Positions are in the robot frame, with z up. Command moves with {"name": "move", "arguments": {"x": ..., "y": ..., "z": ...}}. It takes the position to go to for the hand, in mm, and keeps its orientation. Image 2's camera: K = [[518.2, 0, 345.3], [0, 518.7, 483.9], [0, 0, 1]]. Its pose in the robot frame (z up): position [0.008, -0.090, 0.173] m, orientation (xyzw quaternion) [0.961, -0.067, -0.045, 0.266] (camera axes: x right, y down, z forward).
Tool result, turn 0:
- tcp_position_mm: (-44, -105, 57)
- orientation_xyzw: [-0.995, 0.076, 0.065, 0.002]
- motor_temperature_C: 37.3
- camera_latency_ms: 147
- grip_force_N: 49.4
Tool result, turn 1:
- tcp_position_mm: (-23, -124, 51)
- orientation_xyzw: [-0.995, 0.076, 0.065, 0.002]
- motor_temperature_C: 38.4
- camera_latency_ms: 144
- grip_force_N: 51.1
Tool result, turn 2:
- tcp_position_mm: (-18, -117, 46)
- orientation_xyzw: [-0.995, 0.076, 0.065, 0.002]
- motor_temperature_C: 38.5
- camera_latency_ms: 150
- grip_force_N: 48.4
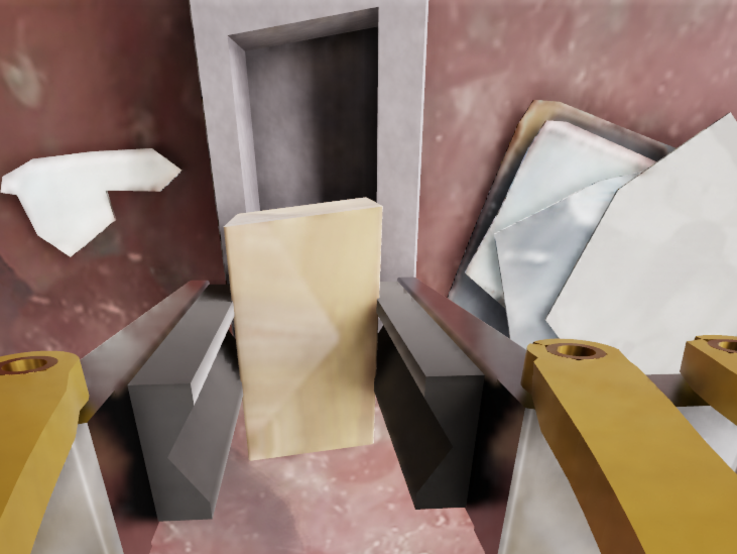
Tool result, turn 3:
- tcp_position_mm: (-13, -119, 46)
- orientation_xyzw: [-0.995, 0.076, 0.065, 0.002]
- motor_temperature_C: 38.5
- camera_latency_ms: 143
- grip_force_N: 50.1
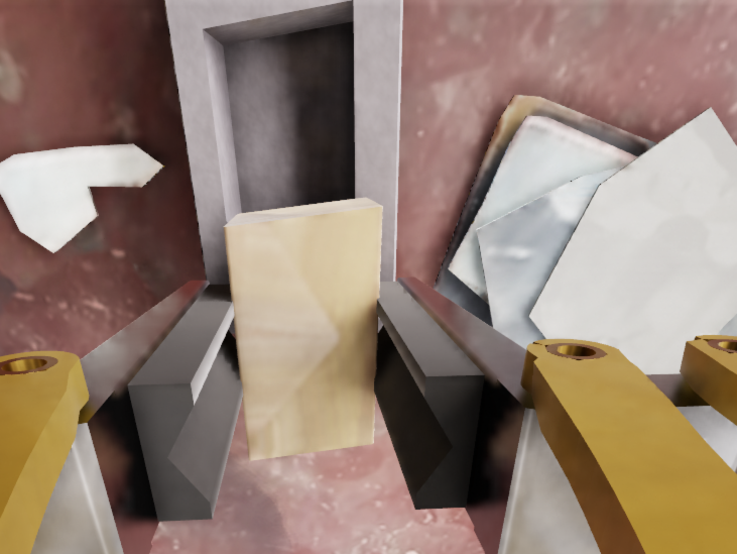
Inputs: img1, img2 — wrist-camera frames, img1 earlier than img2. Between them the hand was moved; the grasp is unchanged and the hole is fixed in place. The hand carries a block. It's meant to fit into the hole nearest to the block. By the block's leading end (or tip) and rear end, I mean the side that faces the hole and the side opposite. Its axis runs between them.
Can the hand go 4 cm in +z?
{"name": "move", "arguments": {"x": -13, "y": -119, "z": 86}}
